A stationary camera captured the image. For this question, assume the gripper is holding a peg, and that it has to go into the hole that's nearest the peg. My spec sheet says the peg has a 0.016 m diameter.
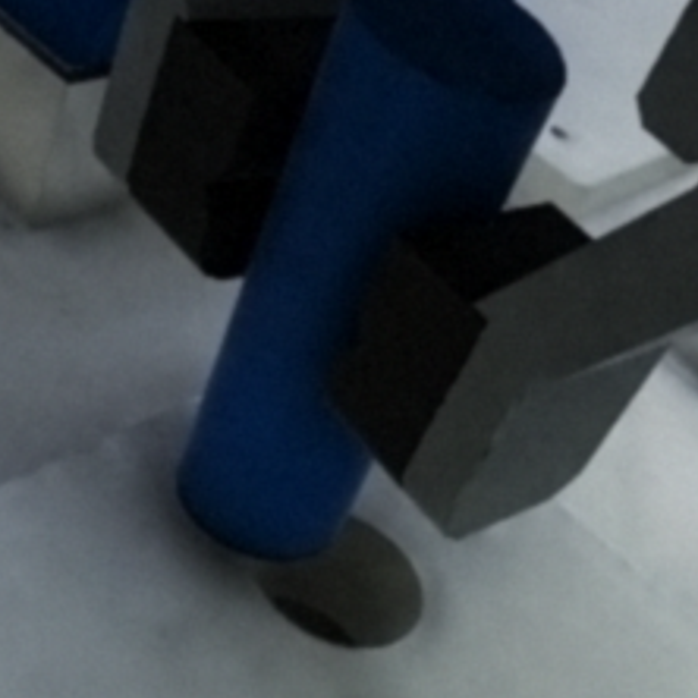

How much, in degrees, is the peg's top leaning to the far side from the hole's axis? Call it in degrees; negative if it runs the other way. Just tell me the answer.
-4
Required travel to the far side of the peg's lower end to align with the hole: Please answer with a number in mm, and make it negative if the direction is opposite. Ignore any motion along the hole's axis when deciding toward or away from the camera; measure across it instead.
-2.9
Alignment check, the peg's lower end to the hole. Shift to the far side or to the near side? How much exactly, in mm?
2.9 mm to the near side
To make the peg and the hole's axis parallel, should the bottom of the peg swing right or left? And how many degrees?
1° left
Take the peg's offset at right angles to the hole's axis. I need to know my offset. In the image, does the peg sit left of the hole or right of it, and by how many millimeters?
Left of it, 9.7 mm
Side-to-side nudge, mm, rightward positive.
9.7 mm
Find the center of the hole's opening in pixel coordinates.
(338, 574)
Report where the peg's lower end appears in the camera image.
(259, 497)
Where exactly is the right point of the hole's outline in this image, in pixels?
(420, 616)
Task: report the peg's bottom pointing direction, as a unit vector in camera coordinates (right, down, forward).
[-0.35, 0.61, 0.71]
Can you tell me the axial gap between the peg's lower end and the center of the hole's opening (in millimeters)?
1.3
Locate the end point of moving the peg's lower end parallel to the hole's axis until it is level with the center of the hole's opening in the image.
(254, 507)
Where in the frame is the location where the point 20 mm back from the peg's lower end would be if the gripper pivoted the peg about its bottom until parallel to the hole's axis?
(338, 332)
